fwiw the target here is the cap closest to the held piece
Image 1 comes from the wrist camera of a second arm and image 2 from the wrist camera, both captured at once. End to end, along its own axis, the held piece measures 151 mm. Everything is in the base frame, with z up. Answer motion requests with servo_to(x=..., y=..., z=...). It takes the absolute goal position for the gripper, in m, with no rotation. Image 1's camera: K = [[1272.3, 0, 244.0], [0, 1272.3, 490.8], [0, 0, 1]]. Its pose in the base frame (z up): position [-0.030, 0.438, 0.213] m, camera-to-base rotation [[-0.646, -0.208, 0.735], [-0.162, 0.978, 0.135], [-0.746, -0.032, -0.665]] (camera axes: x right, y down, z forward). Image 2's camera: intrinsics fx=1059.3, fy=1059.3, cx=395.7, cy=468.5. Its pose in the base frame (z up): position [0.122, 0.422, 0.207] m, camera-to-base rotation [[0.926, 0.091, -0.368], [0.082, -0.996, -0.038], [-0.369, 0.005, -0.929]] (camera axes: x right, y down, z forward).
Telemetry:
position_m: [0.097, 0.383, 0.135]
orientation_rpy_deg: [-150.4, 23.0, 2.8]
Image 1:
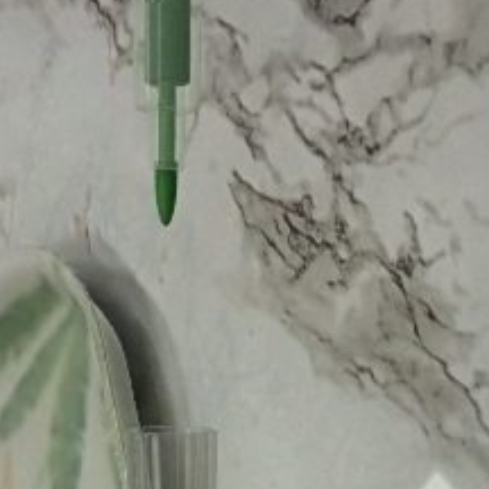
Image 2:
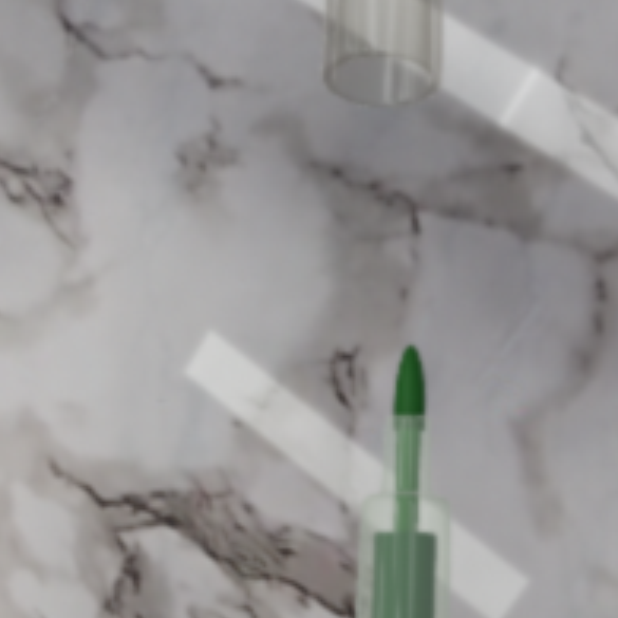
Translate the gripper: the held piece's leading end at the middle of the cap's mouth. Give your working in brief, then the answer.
Now at [0.097, 0.383, 0.135]
Move by [-0.005, 0.023, -0.001]
x: 0.097 - 0.005 = 0.092
y: 0.383 + 0.023 = 0.406
z: 0.135 - 0.001 = 0.134
Final answer: servo_to(x=0.092, y=0.406, z=0.134)
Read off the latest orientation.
[-150.4, 23.0, 2.8]
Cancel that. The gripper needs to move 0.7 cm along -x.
servo_to(x=0.090, y=0.383, z=0.135)
